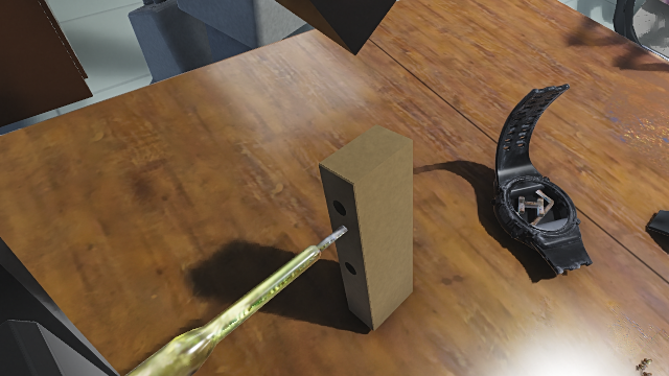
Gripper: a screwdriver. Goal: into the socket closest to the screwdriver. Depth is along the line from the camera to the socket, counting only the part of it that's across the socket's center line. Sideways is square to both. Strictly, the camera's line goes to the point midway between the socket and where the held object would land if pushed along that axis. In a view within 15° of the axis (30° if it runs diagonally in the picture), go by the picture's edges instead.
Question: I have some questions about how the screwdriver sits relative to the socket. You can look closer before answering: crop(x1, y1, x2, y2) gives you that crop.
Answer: crop(270, 180, 380, 290)
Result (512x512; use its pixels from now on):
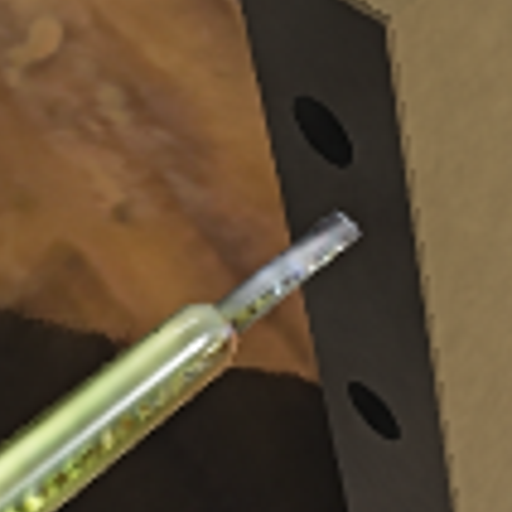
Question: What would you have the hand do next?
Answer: Shift the screwdriver 7.1 mm up in the image. Then guide it straight in.
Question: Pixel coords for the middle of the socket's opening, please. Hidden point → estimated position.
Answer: (322, 131)
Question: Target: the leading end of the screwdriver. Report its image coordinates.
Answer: (348, 221)
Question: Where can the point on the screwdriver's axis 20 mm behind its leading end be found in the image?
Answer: (161, 371)
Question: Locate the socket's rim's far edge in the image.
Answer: (309, 143)
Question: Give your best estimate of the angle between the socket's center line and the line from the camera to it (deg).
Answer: 65
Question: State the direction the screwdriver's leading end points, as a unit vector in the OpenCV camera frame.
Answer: [0.73, -0.52, 0.45]
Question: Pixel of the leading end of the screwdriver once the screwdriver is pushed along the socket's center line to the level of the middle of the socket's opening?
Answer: (376, 199)
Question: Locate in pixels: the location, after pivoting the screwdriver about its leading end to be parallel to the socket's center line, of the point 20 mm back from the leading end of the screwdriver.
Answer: (162, 373)
